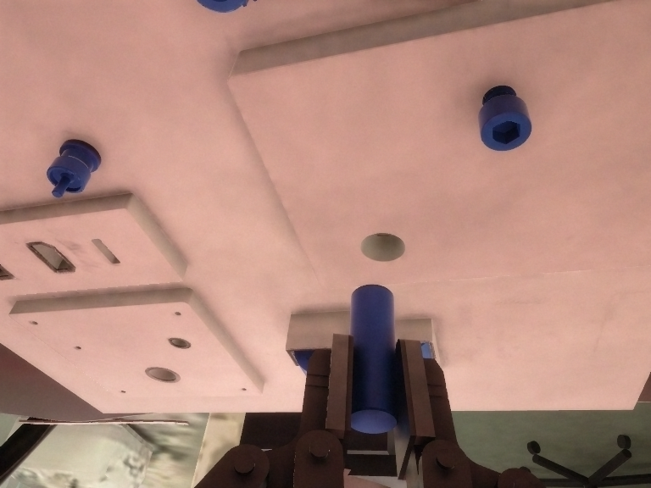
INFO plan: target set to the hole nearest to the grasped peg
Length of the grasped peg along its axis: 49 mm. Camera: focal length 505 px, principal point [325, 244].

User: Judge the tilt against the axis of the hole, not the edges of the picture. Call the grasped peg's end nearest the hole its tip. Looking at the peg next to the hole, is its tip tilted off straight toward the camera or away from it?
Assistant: Its tip is tilted off away from the camera.
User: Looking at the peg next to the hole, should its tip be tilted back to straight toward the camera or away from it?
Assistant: Its tip should be tilted back toward the camera.
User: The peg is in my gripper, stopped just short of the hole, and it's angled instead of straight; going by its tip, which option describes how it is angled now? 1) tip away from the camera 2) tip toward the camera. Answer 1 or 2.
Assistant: 1
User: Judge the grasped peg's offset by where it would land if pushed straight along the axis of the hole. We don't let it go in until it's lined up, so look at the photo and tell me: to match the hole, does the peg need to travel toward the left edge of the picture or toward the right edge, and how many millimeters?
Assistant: Toward the right edge, 3.1 mm
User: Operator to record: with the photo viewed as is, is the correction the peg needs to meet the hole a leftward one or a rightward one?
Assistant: Rightward
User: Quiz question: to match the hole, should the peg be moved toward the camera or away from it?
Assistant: Toward it
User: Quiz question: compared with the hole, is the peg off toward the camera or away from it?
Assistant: Away from it
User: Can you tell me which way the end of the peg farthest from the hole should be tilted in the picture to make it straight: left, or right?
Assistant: Left
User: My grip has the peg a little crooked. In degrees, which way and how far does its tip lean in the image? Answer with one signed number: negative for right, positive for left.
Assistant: 2°
